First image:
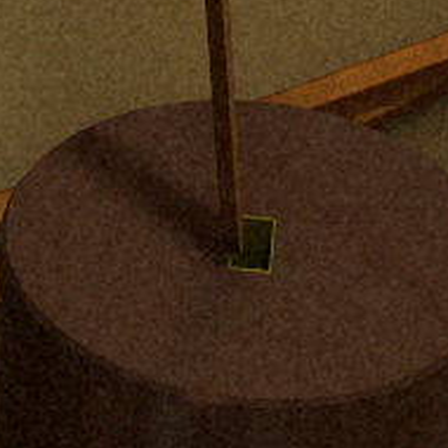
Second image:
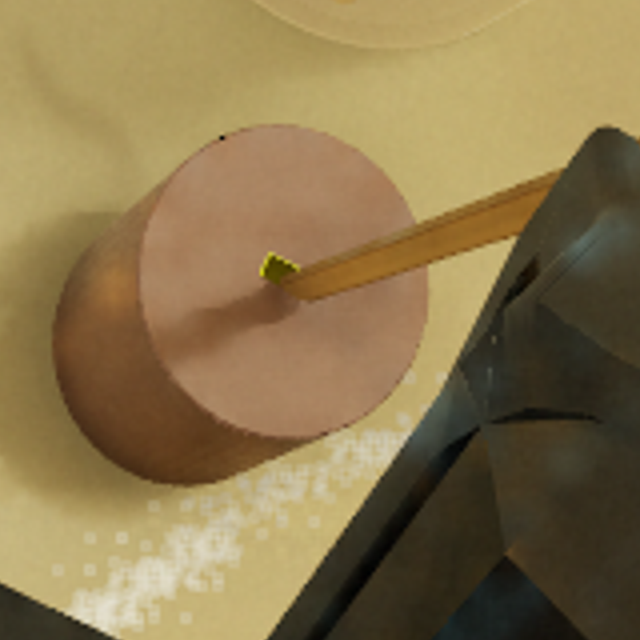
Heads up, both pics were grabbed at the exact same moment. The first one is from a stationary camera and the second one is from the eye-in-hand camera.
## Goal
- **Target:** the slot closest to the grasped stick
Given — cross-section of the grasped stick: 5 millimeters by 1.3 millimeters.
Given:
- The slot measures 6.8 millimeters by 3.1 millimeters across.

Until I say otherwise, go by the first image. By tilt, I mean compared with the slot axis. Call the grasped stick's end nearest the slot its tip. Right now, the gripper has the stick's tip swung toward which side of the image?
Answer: Right

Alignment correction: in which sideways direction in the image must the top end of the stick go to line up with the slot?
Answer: Right

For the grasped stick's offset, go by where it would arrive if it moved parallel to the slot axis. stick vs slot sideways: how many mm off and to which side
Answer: 1 mm, left

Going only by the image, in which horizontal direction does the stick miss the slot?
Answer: Leftward

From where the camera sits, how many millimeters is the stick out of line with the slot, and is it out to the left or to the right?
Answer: 1 mm, to the left

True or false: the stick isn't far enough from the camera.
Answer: True

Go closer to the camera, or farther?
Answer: Farther.

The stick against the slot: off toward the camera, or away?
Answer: toward the camera

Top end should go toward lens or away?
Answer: toward

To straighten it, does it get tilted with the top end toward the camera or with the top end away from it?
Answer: Top toward
